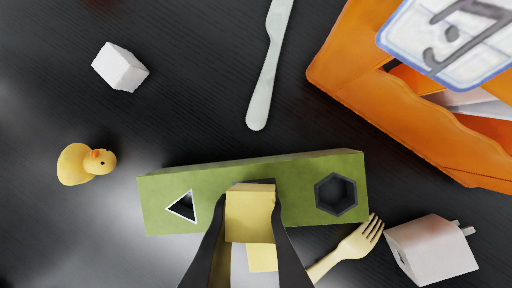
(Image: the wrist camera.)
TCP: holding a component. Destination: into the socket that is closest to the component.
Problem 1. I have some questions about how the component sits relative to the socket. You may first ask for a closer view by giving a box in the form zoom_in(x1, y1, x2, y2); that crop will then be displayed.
zoom_in(210, 150, 310, 250)
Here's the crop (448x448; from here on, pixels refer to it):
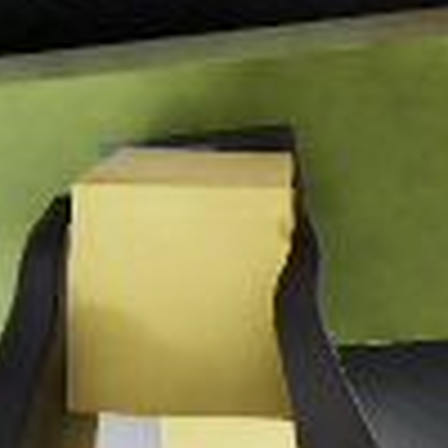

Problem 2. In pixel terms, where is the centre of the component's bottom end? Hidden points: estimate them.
[206, 237]

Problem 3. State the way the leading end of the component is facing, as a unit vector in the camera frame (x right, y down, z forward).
[0.10, 0.08, 0.99]

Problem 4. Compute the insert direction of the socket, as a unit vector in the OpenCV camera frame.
[0.10, -0.07, 0.99]

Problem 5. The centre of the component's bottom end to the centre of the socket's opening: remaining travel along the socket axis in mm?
4.1 mm

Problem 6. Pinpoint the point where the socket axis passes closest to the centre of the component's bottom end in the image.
[205, 239]

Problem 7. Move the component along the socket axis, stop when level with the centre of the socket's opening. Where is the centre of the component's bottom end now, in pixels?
[208, 229]

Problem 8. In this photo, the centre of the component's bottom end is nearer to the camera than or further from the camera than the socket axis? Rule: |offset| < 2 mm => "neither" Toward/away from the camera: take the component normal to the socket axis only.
neither

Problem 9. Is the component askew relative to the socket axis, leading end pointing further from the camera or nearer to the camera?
Further

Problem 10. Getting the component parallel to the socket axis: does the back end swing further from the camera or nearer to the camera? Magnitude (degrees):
8 degrees further

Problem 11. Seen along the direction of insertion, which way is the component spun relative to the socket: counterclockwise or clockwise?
It's spun clockwise.
